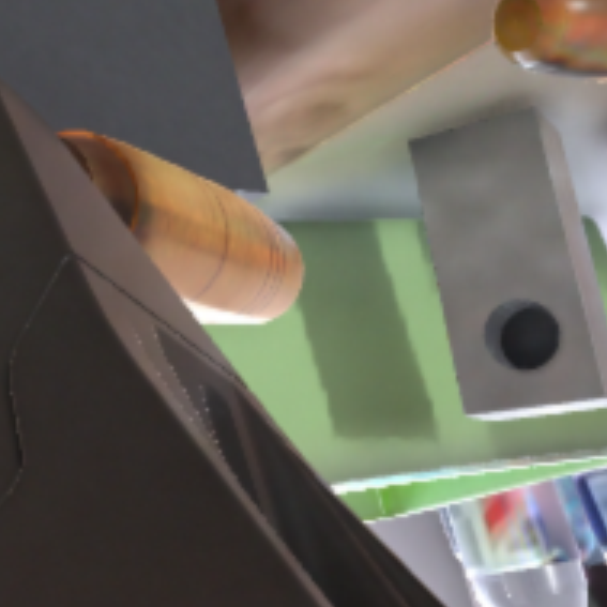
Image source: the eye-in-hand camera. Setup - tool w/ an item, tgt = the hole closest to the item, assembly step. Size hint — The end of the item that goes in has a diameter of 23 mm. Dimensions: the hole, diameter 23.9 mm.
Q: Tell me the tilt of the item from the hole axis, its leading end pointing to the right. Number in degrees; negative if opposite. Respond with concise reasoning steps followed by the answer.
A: Leading end at (250, 270)
50 mm back along its center line: (160, 239)
If it were straight, that would be at (111, 225)
The difference has a component of 46.7 px to the right
At about 5.45 px/mm, that's 46.7 / 5.45 = 8.6 mm
Its rear end leans asin(8.6 / 50) = 10° that way, so its leading end points to the left
Final answer: -10
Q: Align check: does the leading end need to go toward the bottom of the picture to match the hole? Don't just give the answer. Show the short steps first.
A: Leading end at (250, 270), hole at (521, 334)
Gap along the axis ≈ 198.5 mm
Pushed straight in, it lands at (515, 356)
Its miss has a component of 21.5 px toward the bottom of the picture
Scale that way ≈ 3.01 px/mm
Offset = 21.5 / 3.01 = 7.1 mm
Final answer: no
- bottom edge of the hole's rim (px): (525, 370)
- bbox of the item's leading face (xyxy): [198, 218, 304, 324]
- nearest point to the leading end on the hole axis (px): (260, 233)
